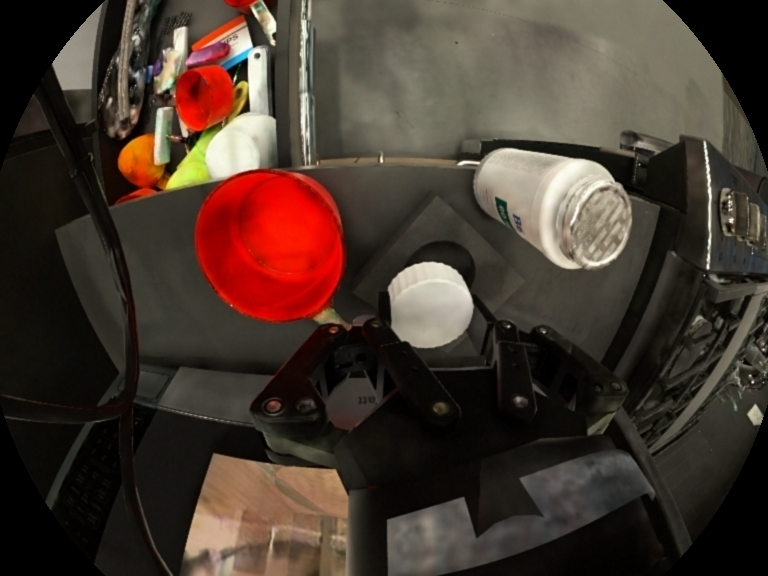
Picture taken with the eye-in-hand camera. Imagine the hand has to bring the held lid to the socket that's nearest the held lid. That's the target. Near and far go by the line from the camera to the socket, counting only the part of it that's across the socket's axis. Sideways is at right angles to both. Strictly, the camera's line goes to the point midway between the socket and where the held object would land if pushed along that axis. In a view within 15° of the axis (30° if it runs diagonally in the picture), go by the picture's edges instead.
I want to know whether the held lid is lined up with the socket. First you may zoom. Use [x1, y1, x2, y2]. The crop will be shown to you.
[320, 210, 510, 400]
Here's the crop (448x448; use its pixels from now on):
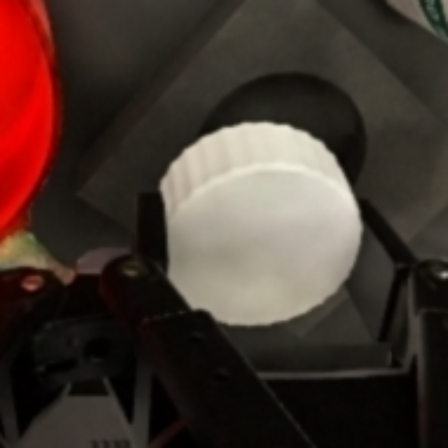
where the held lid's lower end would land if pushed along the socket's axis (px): (238, 169)
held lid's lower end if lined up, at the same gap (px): (300, 194)
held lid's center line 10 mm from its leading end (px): (257, 231)
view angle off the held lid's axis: 36.4°
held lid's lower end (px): (251, 208)
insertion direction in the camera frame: [-0.04, -0.50, 0.87]
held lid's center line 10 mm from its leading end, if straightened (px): (258, 229)
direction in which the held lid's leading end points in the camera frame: [-0.03, -0.54, 0.84]
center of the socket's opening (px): (282, 156)
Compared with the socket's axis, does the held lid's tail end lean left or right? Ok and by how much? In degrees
2.2° left
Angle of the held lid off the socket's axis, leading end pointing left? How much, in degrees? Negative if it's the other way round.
-2.2
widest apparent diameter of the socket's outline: 177 px
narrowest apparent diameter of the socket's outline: 153 px
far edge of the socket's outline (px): (307, 223)
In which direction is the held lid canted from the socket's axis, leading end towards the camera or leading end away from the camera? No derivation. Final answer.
towards
